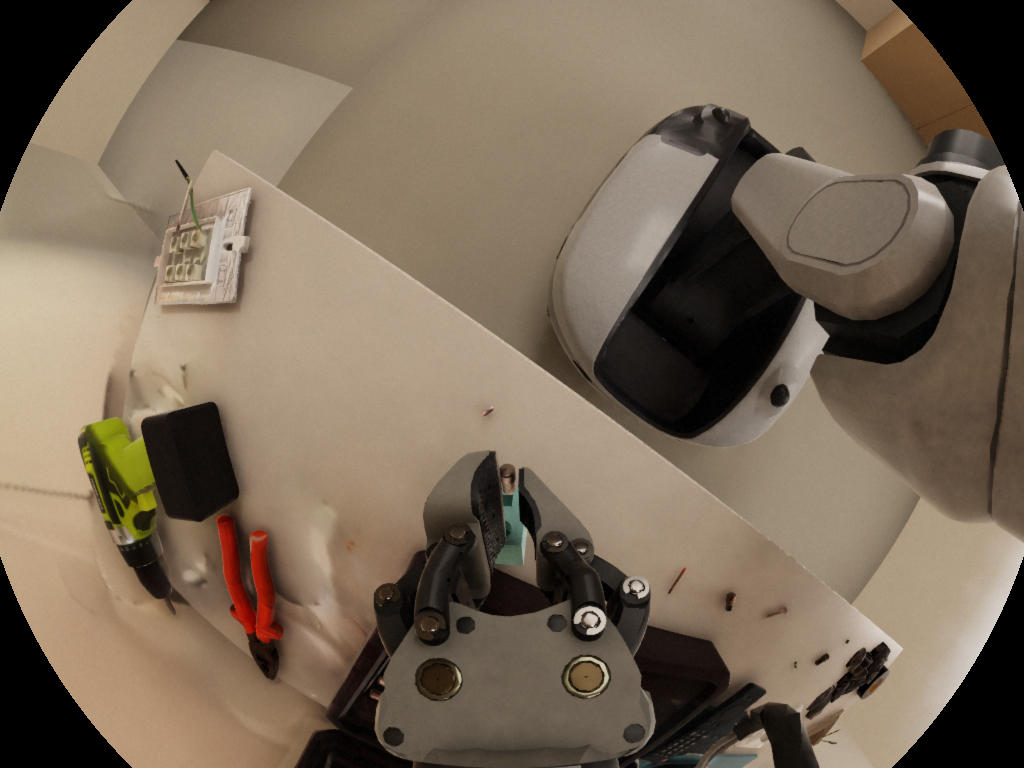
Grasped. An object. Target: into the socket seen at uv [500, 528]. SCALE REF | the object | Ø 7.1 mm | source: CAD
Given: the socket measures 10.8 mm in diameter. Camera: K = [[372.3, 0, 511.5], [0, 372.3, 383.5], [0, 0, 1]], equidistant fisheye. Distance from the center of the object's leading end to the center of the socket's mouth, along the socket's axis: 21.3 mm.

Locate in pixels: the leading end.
(508, 490)
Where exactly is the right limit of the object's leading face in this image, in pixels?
(514, 490)
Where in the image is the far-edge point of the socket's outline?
(499, 519)
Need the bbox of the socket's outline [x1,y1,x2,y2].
[490, 519, 511, 537]
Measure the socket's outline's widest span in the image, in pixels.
21 px
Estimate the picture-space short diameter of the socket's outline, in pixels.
18 px
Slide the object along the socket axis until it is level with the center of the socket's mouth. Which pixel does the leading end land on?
(511, 515)
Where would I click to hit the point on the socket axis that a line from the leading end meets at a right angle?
(497, 505)
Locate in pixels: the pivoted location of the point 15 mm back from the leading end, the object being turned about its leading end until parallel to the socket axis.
(506, 470)
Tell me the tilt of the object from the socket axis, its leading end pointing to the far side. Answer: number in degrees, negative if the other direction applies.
-2
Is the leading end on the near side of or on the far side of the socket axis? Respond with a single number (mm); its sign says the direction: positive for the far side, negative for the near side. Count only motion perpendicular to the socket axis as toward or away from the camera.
7.5
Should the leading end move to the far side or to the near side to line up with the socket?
near side
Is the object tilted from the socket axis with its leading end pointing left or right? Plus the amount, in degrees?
left, 1°
